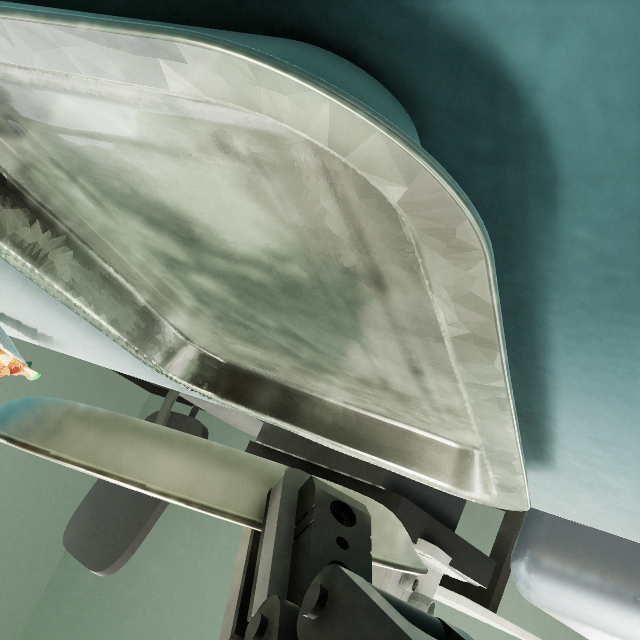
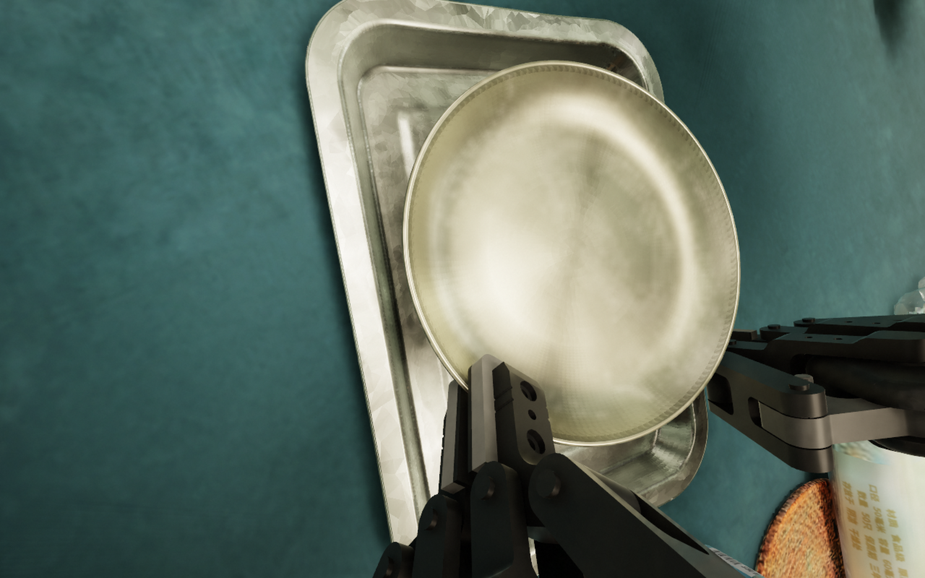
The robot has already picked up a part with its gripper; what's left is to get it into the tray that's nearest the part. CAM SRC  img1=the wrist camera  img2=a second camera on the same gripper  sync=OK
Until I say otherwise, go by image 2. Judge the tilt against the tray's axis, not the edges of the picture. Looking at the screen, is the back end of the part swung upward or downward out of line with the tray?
upward
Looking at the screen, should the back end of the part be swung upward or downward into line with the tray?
downward
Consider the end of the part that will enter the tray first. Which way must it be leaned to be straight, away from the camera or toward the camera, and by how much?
Toward the camera, 6°
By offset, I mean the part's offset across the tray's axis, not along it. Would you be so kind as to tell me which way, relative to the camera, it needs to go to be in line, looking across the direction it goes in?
Away from the camera
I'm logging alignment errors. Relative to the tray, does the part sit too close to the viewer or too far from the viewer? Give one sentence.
It sits too close to the viewer.
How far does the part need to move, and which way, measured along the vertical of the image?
12 mm toward the bottom
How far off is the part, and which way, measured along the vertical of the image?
12 mm toward the top
